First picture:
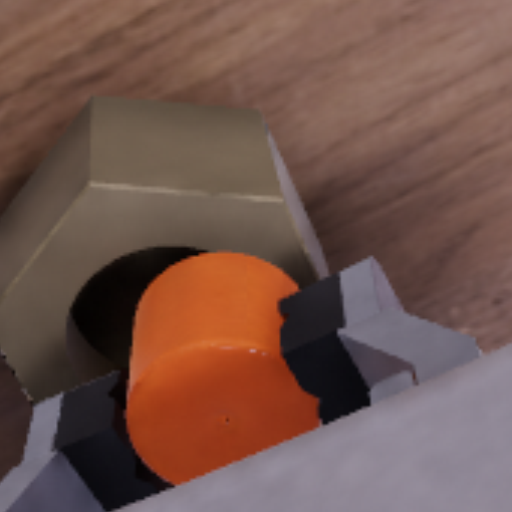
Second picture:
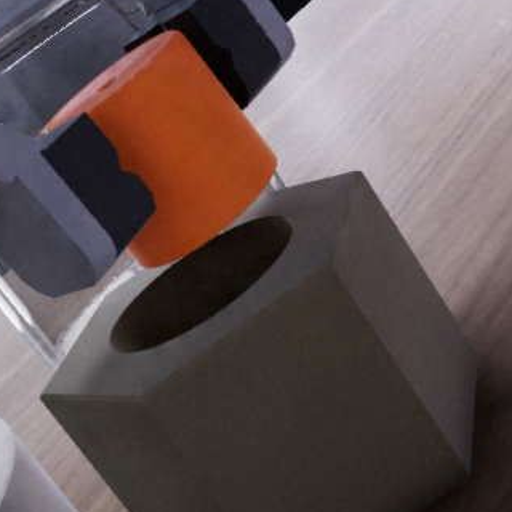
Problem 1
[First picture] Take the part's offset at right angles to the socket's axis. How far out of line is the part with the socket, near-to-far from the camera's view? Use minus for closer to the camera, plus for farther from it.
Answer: -4.6 mm
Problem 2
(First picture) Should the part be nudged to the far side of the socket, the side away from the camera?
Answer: Yes
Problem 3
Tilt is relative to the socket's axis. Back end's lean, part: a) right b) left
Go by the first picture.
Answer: b
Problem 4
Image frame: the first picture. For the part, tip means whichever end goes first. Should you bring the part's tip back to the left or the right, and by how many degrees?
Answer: The left, 4°
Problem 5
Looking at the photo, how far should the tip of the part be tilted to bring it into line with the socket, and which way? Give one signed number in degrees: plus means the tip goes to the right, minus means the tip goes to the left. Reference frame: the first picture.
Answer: -4°
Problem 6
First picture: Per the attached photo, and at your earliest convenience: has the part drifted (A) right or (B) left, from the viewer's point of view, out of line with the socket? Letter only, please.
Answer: A
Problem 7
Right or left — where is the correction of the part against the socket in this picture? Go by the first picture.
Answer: Left
